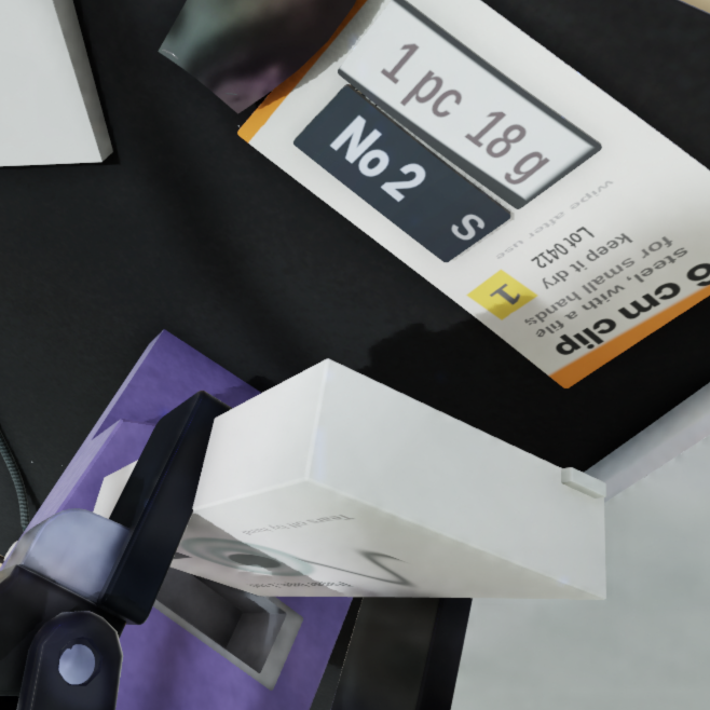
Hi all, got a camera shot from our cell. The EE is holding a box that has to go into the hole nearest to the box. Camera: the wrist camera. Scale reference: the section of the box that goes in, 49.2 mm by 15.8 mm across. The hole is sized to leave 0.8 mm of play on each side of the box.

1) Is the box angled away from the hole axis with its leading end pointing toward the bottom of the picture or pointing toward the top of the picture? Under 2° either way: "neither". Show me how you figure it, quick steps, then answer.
Leading end at (183,537)
50 mm back along its center line: (292,518)
If it were straight, that would be at (295,515)
The difference has a component of 3.0 px toward the bottom of the picture
At about 5.57 px/mm, that's 3.0 / 5.57 = 0.5 mm
Its rear end leans asin(0.5 / 50) = 1° that way, so its leading end points toward the top of the picture
Answer: neither

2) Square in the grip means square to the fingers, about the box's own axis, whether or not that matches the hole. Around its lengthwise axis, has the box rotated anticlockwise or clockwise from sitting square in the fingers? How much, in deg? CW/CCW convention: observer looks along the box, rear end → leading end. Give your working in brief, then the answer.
Across its leading end, its midline runs from (176,569) to (191,507)
Square in the fingers, that would run from (170,567) to (196,510)
So it's rolled about 11° anticlockwise
Answer: Anticlockwise, 11°

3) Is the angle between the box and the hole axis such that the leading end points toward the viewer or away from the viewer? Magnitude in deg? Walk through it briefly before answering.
If it were straight, the box would be seen about 25° from end-on
It's seen about 24° from end-on
Its rear end leans 25 - 24 = 1° toward the viewer, so its leading end points away from the viewer
Answer: Away, 1°

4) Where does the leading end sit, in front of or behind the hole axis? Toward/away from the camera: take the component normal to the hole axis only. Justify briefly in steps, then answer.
Leading end at (183,537), hole at (201,590)
Gap along the axis ≈ 8.0 mm
Pushed straight in, it lands at (171,540)
Its miss has a component of 24.8 px toward the viewer
Scale that way ≈ 3.47 px/mm
Offset = 24.8 / 3.47 = 7.1 mm
Answer: In front

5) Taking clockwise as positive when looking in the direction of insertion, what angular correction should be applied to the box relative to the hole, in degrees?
17°

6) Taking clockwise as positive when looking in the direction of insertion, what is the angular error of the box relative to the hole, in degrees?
-17°
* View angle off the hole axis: 26°
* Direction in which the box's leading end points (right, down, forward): [-0.41, 0.30, 0.86]
